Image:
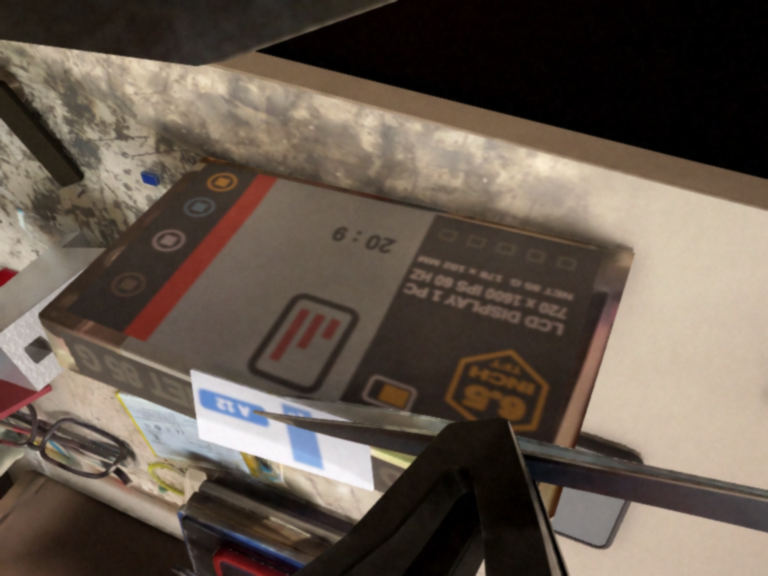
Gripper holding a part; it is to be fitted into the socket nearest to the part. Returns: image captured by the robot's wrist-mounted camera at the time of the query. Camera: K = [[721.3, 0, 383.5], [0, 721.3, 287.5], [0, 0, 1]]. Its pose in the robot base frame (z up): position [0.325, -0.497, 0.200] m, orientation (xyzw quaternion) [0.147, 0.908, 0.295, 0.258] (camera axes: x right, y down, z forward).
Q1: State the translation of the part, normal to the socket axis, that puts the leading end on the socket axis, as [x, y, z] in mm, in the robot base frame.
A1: [0.5, -2.9, 2.4]

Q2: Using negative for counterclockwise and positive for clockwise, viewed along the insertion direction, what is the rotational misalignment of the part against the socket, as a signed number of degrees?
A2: -7°

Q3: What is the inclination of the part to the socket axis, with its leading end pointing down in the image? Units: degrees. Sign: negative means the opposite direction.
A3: 1

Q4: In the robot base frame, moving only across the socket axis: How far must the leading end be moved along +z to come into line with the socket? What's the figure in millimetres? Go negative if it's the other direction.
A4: 2.4

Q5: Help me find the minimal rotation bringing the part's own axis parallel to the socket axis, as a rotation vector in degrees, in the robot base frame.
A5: [0, 1, -1]

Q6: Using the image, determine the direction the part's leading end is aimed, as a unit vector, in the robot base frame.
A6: [0.98, -0.01, -0.21]

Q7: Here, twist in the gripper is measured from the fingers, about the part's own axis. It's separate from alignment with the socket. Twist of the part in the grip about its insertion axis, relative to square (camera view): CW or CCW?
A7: CCW

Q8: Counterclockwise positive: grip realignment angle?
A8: -7°

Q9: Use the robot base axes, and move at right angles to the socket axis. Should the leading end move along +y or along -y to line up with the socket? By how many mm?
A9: 2.9 mm -y

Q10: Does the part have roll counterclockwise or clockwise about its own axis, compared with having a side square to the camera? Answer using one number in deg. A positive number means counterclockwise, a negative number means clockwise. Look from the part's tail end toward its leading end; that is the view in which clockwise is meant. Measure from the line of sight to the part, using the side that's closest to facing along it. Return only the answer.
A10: -29

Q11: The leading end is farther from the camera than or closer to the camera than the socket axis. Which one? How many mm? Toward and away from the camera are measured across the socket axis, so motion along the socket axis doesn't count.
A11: 3.8 mm farther

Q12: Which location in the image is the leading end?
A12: (260, 402)

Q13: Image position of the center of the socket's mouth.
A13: (39, 349)

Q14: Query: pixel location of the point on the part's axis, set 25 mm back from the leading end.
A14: (318, 414)

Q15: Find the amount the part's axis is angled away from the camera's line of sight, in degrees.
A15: 39

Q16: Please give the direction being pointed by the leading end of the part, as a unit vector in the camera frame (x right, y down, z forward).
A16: [-0.73, -0.02, 0.68]

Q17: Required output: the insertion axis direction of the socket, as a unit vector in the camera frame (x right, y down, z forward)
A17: [-0.73, -0.04, 0.68]

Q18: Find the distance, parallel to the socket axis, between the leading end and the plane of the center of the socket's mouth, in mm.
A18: 151.1 mm

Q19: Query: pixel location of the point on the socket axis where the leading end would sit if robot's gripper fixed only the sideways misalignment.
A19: (250, 401)

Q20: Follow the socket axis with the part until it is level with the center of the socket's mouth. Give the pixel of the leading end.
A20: (47, 350)

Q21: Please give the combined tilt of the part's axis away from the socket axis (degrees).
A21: 1
